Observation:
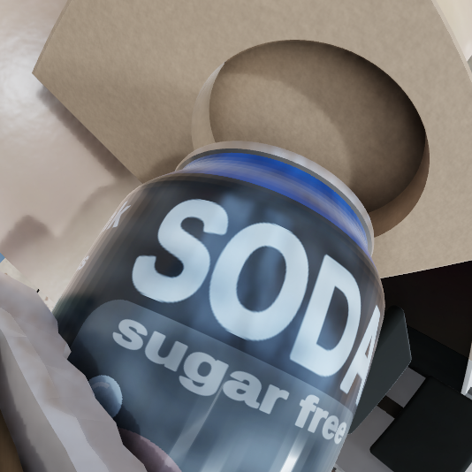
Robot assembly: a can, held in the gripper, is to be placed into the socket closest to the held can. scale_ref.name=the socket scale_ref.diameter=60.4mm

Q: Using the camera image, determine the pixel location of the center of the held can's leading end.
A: [269, 222]
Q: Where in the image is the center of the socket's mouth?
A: [304, 161]
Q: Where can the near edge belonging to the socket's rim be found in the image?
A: [344, 49]
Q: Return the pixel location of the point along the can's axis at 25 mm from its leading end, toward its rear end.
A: [231, 307]
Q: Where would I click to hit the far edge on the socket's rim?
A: [274, 234]
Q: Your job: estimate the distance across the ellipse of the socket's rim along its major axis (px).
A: 244
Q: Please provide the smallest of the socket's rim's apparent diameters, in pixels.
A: 197
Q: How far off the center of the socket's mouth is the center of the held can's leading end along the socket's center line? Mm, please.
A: 9.2 mm
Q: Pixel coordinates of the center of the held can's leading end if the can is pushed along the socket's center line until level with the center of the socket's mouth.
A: [278, 199]
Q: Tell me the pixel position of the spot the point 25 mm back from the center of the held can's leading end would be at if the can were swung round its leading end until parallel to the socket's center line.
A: [234, 303]
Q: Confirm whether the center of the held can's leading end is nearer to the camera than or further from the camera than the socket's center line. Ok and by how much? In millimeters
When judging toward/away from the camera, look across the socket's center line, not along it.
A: 15.4 mm further
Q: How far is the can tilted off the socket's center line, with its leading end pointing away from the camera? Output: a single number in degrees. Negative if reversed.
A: -8
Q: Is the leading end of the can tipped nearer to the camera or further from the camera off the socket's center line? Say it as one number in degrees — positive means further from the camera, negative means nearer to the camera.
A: -8
